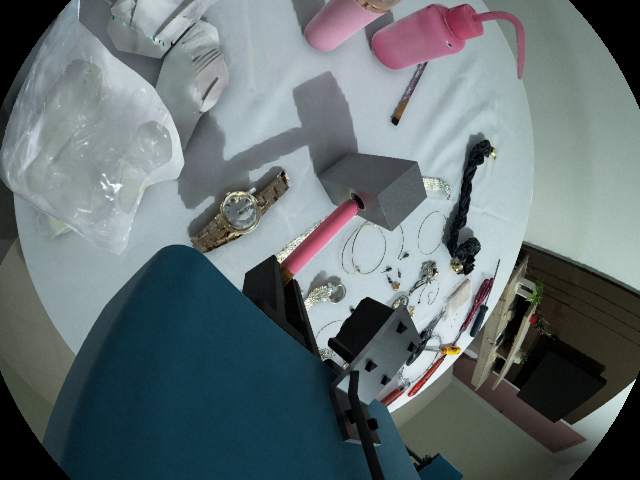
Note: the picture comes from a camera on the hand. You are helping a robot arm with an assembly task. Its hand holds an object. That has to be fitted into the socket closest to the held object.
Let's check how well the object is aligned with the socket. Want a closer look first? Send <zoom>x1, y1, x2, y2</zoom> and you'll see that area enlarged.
<zoom>300, 170, 400, 270</zoom>
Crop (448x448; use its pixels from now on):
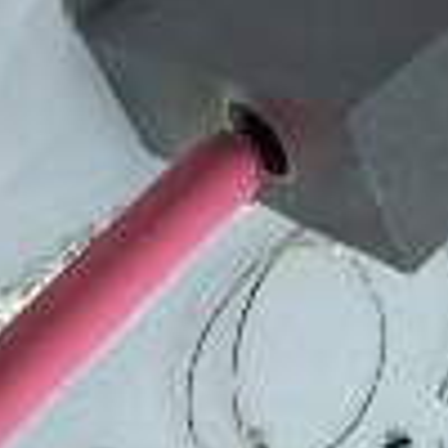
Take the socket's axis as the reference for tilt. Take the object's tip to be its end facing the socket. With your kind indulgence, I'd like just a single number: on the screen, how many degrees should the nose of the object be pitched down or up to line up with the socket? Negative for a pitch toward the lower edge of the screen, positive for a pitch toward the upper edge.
-4°
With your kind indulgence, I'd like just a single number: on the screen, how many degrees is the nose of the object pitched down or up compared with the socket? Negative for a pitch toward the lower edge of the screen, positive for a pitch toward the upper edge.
+4°
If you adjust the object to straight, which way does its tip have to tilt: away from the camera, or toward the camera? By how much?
Toward the camera, 8 degrees
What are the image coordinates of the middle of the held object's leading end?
x=249, y=145
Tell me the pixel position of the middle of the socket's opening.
x=258, y=139
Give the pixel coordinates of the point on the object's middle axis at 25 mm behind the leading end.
x=149, y=244
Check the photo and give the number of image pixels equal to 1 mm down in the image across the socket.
6.1
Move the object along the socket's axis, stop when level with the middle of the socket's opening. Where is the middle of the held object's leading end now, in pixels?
x=257, y=138
